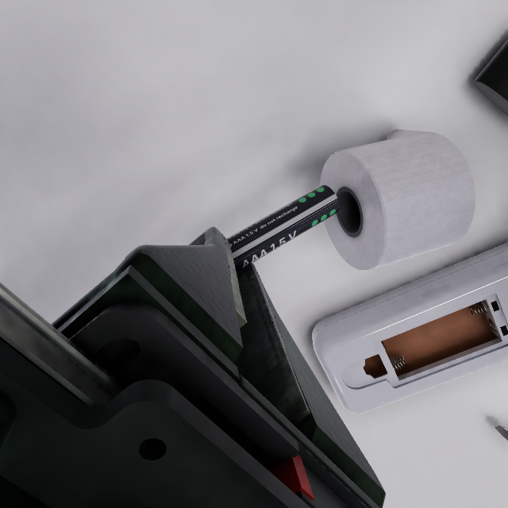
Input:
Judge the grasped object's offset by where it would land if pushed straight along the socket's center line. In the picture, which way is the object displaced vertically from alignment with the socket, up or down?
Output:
Up
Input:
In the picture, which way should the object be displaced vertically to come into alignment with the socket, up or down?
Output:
Down
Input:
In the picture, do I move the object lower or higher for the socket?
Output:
Move it lower in the picture.
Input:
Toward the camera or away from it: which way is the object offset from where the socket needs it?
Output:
Toward
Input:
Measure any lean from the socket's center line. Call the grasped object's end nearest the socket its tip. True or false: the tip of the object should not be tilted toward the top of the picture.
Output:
True
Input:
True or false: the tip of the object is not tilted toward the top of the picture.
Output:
False
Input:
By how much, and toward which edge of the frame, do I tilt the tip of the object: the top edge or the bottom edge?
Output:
14° toward the bottom edge
